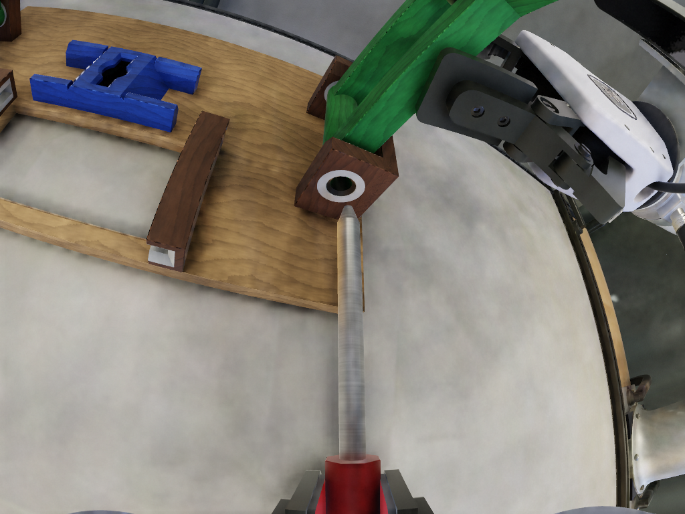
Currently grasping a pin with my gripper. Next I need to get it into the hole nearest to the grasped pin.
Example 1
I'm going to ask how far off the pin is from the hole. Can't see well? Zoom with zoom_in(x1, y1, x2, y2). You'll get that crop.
zoom_in(270, 160, 410, 300)
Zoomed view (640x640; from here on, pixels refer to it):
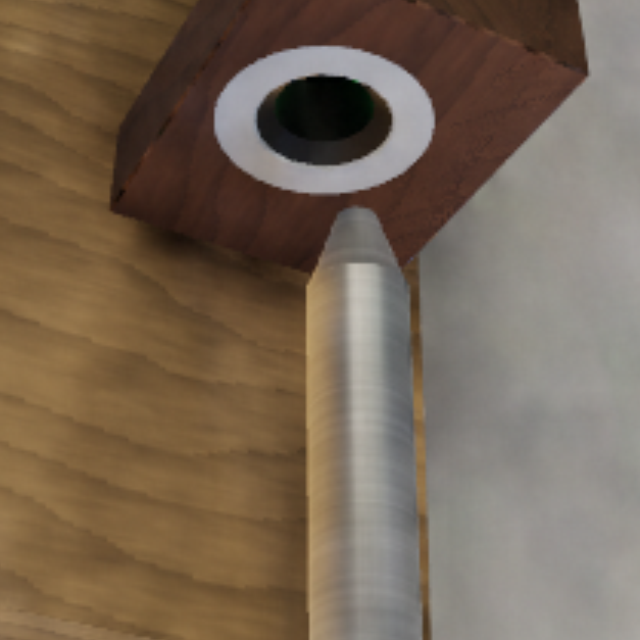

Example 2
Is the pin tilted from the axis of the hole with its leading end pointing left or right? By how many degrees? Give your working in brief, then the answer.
Leading end at (356, 215)
30 mm back along its center line: (363, 524)
If it were straight, that would be at (359, 511)
The difference has a component of 4.5 px right
At about 12.34 px/mm, that's 4.5 / 12.34 = 0.4 mm
Its tail end leans asin(0.4 / 30) = 1° that way, so its leading end points left
Answer: 1° left

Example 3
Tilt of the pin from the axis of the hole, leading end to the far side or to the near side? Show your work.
If it were straight, the pin would be seen about 52° from end-on
It's seen about 57° from end-on
Its tail end leans 57 - 52 = 5° to the far side, so its leading end points to the near side
Answer: near side
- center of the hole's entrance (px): (323, 122)
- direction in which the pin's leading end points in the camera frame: [-0.01, -0.91, 0.41]
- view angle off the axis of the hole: 48°
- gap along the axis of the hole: 11.5 mm
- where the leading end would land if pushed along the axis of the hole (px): (355, 122)
